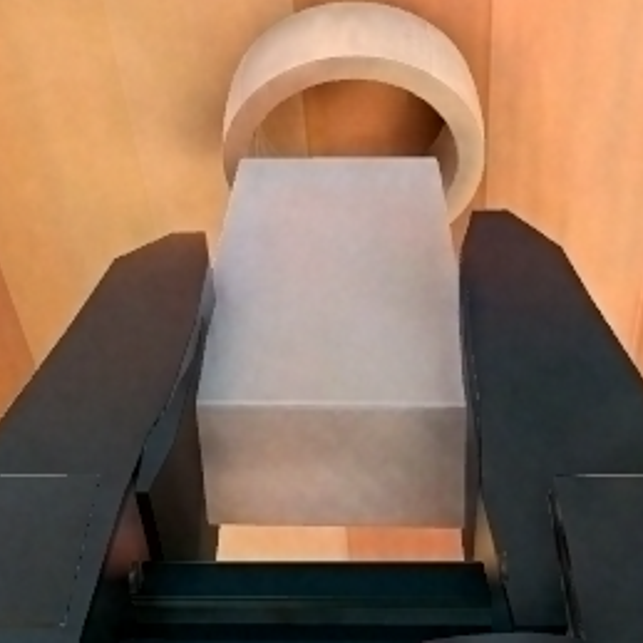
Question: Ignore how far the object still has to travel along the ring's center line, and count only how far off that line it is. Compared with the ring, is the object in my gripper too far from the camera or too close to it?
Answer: It's too far from the camera.
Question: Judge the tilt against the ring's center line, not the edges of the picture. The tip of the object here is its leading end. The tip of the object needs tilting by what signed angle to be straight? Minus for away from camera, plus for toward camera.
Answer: +16°
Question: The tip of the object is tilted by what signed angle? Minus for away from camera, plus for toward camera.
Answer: -16°
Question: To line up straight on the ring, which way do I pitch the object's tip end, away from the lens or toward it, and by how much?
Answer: Toward the lens, 16°
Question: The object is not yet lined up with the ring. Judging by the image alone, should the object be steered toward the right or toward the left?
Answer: Toward the right
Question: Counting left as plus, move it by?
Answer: -2.2 mm
